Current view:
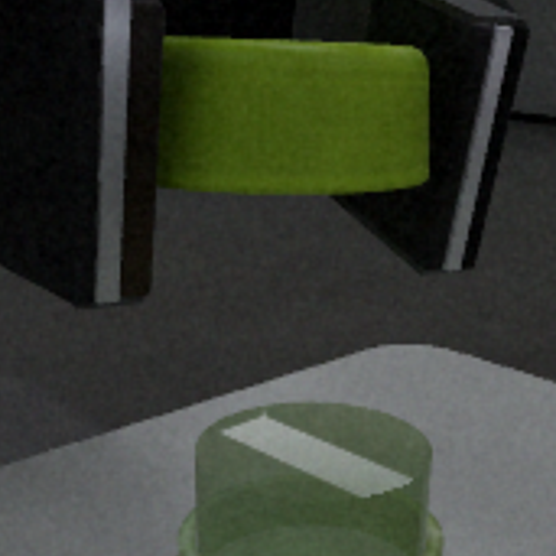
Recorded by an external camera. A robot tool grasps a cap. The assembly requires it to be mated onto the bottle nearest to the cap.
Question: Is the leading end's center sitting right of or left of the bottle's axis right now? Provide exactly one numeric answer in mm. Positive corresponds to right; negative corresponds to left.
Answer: -4.7
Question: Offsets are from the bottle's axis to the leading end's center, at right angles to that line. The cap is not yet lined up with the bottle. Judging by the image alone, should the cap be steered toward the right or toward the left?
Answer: Toward the right
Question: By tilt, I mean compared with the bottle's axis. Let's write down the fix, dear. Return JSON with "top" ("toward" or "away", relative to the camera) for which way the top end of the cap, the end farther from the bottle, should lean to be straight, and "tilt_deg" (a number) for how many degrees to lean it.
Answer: {"top": "toward", "tilt_deg": 3}
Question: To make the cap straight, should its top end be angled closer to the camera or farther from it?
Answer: It should be angled closer to the camera.
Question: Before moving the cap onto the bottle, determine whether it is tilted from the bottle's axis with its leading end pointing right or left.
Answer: right
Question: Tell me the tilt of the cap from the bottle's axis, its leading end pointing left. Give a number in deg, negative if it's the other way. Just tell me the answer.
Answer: -2
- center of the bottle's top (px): (315, 445)
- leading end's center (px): (275, 174)
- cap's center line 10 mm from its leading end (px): (273, 67)
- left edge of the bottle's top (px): (193, 444)
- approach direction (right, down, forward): [-0.07, 0.94, 0.33]
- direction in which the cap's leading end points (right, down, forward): [-0.03, 0.95, 0.30]
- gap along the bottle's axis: 29.3 mm
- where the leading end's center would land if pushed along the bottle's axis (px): (271, 446)
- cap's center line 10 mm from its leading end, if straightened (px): (276, 68)
